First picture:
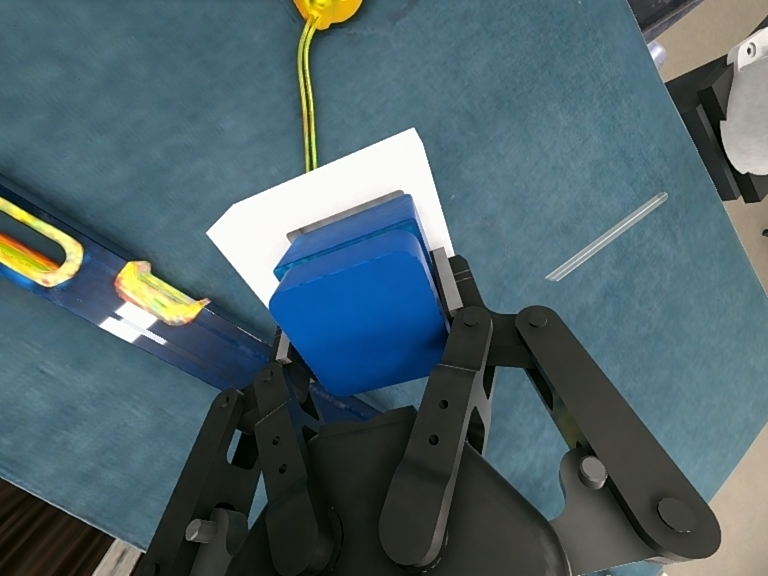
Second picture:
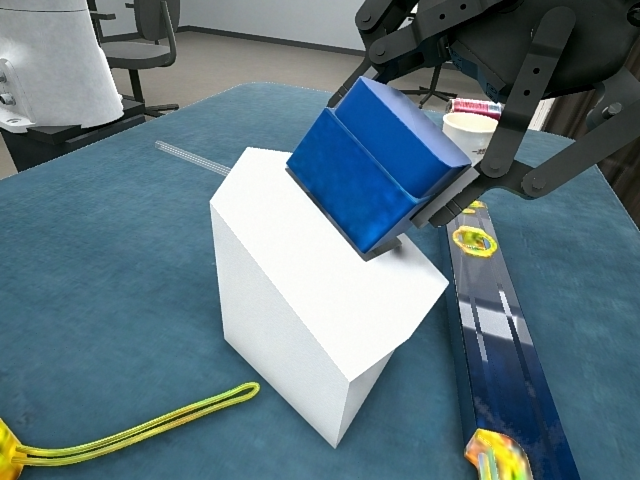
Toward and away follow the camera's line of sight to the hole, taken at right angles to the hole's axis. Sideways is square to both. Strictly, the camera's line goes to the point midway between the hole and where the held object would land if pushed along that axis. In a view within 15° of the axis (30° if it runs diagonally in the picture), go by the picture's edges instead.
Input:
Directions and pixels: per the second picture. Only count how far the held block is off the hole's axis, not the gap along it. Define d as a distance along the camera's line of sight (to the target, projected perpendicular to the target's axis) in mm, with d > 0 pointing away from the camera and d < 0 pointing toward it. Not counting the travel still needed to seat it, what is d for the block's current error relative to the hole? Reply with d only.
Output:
3
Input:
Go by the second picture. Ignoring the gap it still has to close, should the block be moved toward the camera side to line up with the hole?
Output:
Yes
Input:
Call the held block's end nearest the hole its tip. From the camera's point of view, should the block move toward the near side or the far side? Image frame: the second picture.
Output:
Toward the near side.
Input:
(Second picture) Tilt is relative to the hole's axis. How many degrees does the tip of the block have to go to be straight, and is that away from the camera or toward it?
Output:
6°, toward the camera
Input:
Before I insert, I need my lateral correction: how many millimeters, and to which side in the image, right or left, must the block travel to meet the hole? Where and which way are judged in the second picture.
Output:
3 mm, right
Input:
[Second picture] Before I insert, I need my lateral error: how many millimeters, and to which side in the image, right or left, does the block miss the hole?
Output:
3 mm, left
